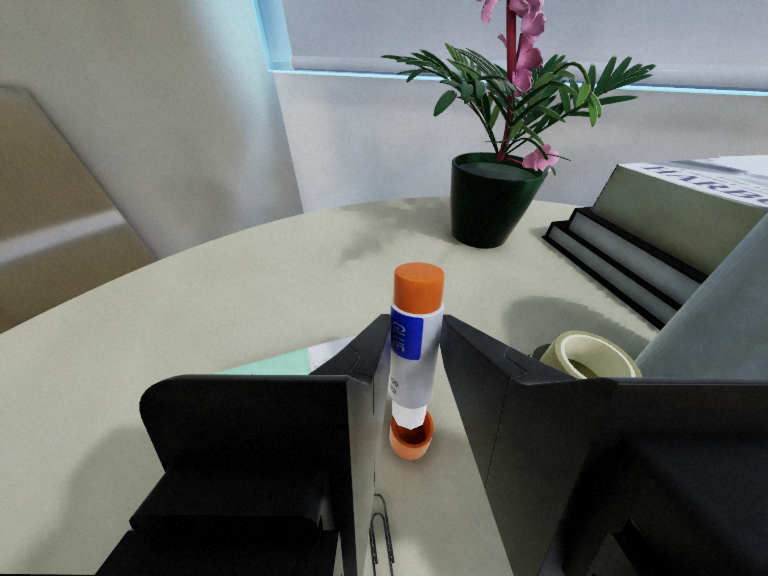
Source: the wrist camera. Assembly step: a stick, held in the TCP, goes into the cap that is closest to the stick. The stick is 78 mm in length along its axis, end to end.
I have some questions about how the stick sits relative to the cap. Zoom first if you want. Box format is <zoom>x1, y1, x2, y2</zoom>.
<zoom>320, 320, 470, 470</zoom>
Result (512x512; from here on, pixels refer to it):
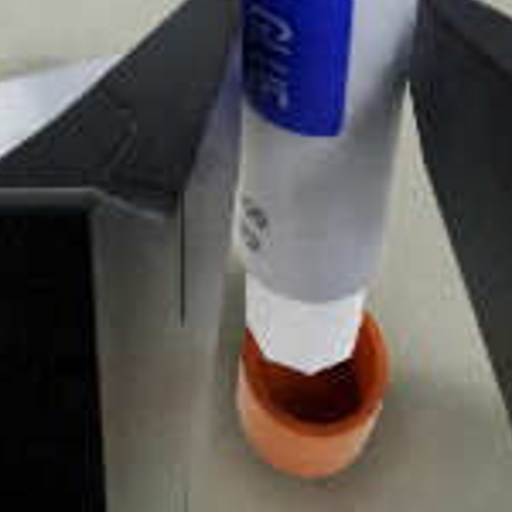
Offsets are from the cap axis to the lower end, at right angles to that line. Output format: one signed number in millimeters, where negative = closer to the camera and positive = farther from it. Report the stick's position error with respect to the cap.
3
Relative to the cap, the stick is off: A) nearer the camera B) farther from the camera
B
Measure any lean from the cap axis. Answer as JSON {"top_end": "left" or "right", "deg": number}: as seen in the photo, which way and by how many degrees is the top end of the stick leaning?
{"top_end": "left", "deg": 5}
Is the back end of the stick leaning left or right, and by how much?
Left, 5°
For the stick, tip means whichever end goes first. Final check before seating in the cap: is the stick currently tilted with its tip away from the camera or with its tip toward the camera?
It is tilted with its tip 14° toward the camera.
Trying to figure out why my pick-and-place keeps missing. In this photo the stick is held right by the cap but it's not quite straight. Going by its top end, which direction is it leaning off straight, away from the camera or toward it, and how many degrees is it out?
Away from the camera, 14°
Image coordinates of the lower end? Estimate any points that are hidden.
(303, 319)
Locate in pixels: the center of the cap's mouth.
(314, 355)
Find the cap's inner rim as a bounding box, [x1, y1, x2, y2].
[252, 292, 378, 425]
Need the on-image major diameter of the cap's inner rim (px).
137
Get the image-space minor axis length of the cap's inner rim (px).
122
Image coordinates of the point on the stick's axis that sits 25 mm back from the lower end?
(312, 195)
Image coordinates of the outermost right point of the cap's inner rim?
(377, 376)
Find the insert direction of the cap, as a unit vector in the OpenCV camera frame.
[-0.02, 0.75, 0.67]
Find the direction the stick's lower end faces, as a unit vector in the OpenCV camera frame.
[0.00, 0.89, 0.46]
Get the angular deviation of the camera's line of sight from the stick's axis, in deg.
37
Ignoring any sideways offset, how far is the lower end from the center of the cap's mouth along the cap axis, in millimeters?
3 mm
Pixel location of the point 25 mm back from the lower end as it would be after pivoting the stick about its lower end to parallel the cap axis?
(320, 237)
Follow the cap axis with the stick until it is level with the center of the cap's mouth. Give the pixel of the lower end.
(301, 329)
